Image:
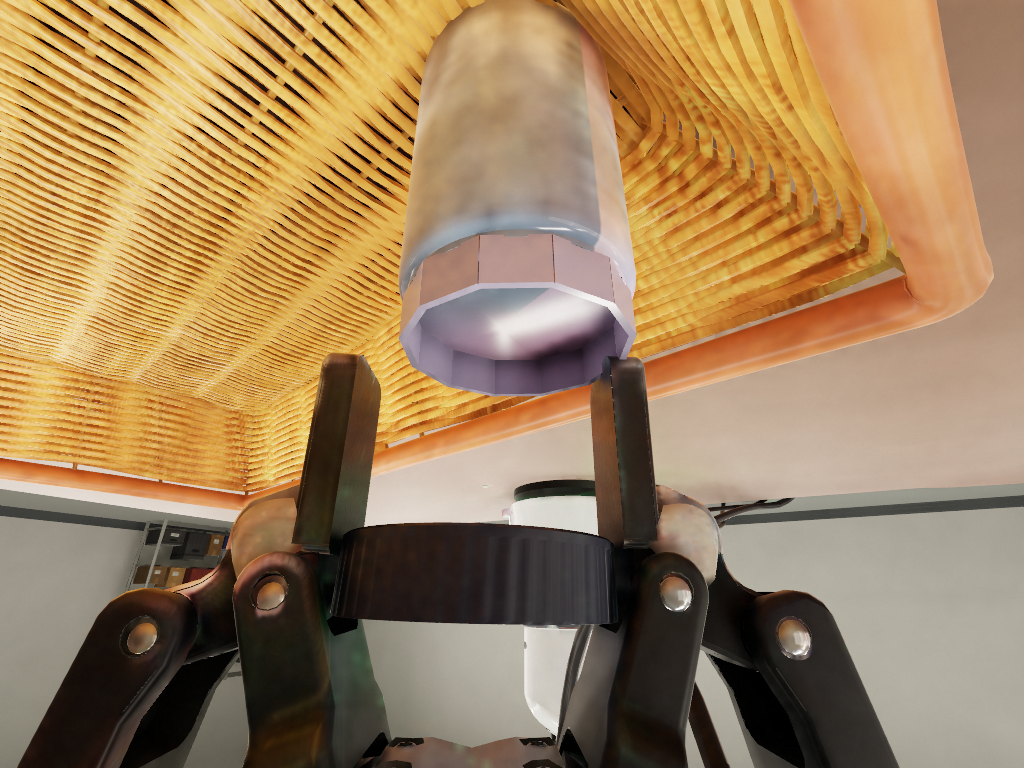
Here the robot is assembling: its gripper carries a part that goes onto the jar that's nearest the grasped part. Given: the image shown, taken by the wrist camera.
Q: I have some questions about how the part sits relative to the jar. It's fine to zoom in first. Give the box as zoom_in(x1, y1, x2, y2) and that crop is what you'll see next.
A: zoom_in(240, 150, 710, 620)
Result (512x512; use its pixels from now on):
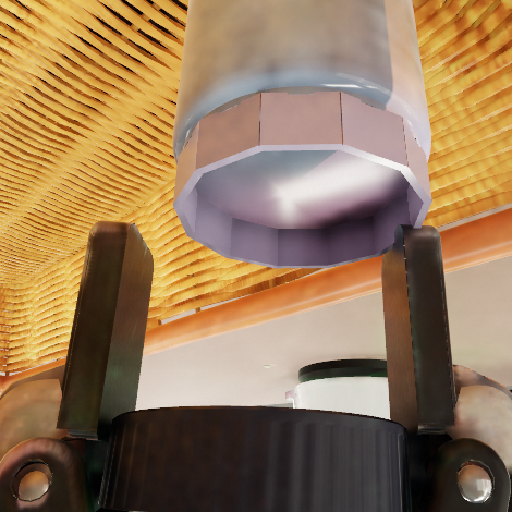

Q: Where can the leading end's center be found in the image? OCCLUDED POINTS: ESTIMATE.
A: (261, 426)

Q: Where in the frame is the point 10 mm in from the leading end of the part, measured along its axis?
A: (258, 486)

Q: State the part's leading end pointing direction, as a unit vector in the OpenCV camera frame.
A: [0.02, -0.91, 0.42]

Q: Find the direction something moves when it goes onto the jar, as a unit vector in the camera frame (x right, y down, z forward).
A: [0.00, -0.91, 0.42]

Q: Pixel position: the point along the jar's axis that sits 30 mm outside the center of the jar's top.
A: (302, 388)

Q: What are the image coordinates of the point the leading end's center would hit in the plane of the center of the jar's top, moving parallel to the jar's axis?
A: (266, 257)

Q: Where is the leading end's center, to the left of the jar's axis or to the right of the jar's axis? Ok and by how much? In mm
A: 7 mm left

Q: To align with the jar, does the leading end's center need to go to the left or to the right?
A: right

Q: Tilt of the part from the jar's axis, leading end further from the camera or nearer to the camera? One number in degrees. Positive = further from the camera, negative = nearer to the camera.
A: 0

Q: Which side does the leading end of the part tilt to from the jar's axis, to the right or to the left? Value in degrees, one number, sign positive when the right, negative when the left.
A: 1

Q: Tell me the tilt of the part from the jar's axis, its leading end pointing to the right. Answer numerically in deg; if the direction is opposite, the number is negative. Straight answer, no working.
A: 1

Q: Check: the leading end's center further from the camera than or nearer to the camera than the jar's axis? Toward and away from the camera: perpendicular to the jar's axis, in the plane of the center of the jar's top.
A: further

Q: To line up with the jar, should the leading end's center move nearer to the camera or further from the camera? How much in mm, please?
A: 16 mm nearer
